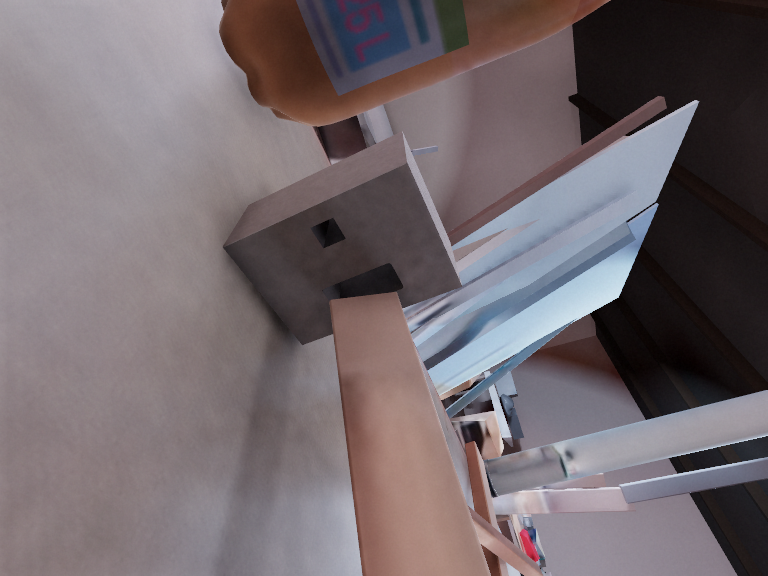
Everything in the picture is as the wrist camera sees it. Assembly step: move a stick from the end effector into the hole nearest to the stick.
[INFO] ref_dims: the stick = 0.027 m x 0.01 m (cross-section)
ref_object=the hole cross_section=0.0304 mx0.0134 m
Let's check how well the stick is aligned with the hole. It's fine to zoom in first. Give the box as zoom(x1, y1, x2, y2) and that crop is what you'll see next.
zoom(220, 190, 600, 570)
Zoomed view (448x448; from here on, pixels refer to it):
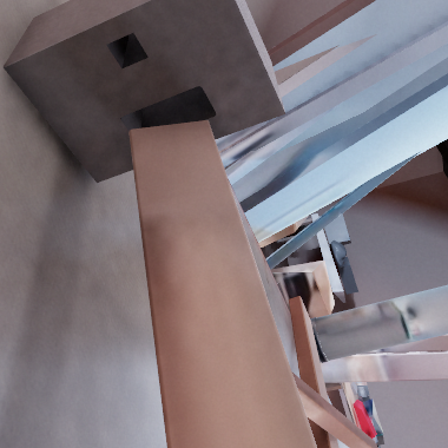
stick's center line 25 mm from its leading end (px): (181,189)
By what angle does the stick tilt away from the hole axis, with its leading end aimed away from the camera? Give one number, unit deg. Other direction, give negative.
-1
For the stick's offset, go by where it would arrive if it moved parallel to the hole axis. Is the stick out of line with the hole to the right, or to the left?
right
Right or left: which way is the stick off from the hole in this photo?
It's off to the right.
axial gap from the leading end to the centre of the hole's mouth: 4.3 mm
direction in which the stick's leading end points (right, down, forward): [-0.18, -0.60, 0.78]
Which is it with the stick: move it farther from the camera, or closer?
Move it closer to the camera, 5.0 mm.
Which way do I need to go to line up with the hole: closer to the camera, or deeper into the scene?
Closer to the camera.
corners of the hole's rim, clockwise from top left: (119,117), (200,85), (217,115), (138,145)
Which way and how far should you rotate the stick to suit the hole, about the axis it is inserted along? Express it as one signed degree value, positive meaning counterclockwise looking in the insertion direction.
+24°
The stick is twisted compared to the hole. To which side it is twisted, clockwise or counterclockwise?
Clockwise
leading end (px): (169,136)
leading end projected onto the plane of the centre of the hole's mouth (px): (170,128)
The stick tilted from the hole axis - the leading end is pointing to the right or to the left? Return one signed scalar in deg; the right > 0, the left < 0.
-10
